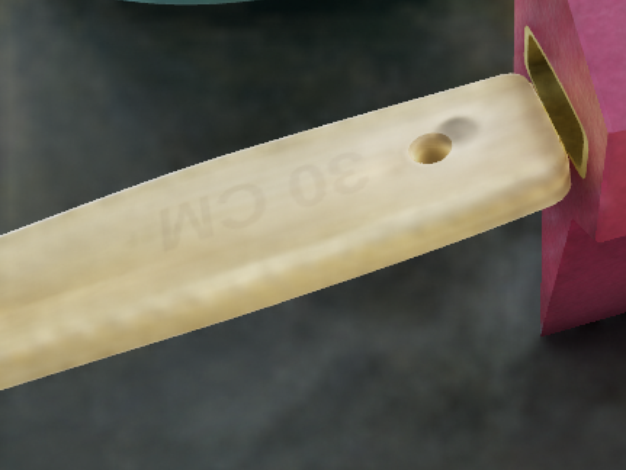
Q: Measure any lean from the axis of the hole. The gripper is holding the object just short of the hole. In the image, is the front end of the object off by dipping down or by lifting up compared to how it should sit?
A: up
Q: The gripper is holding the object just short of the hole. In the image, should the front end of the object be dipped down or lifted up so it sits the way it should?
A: down
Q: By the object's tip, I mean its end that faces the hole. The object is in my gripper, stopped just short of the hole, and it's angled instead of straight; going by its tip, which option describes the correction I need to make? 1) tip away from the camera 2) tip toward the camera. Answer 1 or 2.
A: 1
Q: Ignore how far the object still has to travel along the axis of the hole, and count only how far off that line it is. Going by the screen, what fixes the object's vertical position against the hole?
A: Bring it higher
